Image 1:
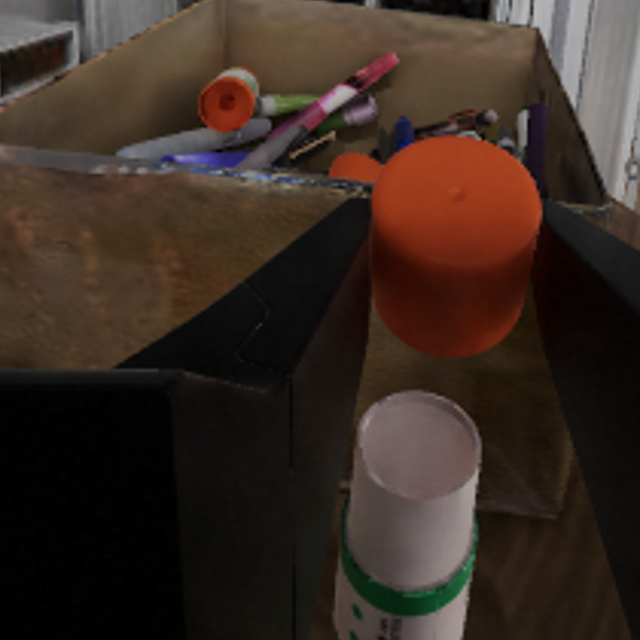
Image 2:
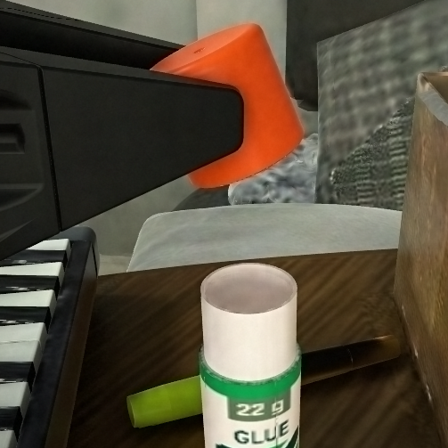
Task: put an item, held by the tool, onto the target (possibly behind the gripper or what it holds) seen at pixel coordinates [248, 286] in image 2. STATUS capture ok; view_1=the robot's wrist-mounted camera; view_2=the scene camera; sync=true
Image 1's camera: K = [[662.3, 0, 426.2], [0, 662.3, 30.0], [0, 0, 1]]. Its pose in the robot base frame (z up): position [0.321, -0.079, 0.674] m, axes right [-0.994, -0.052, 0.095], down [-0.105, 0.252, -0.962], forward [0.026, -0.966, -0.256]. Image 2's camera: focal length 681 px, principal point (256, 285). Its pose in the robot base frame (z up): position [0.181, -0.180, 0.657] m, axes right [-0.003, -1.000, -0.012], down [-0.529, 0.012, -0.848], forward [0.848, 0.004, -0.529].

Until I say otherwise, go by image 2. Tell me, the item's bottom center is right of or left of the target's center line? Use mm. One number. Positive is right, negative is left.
0

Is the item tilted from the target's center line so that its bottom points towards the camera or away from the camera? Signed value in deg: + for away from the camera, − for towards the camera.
-2

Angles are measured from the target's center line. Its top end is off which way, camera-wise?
Away from the camera.

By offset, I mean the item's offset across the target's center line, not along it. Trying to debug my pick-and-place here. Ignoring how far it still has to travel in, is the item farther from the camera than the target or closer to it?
Closer

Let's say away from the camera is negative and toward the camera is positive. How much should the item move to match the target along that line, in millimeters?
-2 mm

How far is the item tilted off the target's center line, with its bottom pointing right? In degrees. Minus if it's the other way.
22

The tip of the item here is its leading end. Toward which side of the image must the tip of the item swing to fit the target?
Left

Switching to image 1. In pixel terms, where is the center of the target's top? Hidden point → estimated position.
(418, 440)

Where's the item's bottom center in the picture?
(447, 282)

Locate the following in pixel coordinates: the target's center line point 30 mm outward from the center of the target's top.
(434, 298)

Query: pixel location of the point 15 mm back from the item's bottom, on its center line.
(453, 227)

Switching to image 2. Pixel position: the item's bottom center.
(246, 156)

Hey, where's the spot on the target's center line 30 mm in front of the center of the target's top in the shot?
(246, 167)

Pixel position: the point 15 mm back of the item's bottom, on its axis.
(216, 89)

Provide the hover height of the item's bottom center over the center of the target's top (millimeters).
33

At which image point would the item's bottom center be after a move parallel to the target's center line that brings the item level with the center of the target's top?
(249, 291)

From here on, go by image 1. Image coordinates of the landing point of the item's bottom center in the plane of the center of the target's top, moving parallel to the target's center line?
(428, 440)

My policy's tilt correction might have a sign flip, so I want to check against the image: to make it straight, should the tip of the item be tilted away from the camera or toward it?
The tip should be tilted toward the camera.
